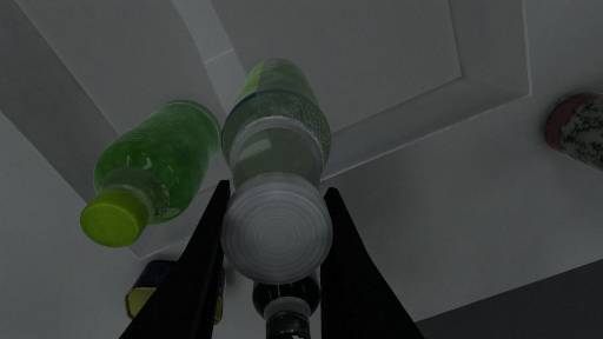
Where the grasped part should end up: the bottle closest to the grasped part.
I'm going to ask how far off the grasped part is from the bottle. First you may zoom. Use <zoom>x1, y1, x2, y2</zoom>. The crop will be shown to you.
<zoom>180, 60, 420, 300</zoom>
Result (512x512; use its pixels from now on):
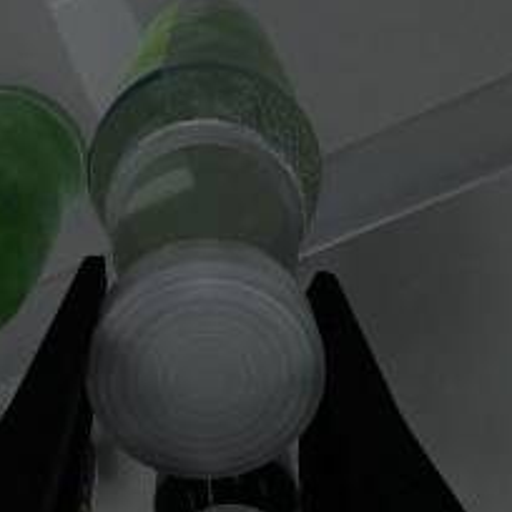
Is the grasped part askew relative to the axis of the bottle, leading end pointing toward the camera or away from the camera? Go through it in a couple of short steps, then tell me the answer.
If it were straight, the grasped part would be seen about 36° from end-on
It's seen about 27° from end-on
Its back end leans 36 - 27 = 9° toward the camera, so its leading end points away from the camera
Answer: away
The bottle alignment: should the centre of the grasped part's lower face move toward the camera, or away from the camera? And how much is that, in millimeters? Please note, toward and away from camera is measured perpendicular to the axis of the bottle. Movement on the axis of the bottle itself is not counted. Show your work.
Leading end at (207, 343), bottle at (207, 253)
Gap along the axis ≈ 8.1 mm
Pushed straight on, it lands at (207, 319)
Its miss has a component of 65.5 px away from the camera
Scale that way ≈ 4.58 px/mm
Offset = 65.5 / 4.58 = 14.3 mm
Answer: toward, 14.3 mm
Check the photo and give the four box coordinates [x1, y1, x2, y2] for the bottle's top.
[111, 165, 300, 331]
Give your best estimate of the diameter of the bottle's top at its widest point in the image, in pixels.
189 px
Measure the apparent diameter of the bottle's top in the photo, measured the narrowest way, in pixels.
166 px
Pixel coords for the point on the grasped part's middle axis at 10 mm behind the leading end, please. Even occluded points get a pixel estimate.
(207, 370)
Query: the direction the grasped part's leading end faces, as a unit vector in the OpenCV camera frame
[-0.09, -0.29, 0.95]
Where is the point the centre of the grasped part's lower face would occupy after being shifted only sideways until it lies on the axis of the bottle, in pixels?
(207, 275)
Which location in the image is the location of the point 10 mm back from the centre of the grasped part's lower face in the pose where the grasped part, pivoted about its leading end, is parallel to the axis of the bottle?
(206, 379)
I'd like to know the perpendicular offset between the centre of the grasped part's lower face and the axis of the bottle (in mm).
14.3 mm
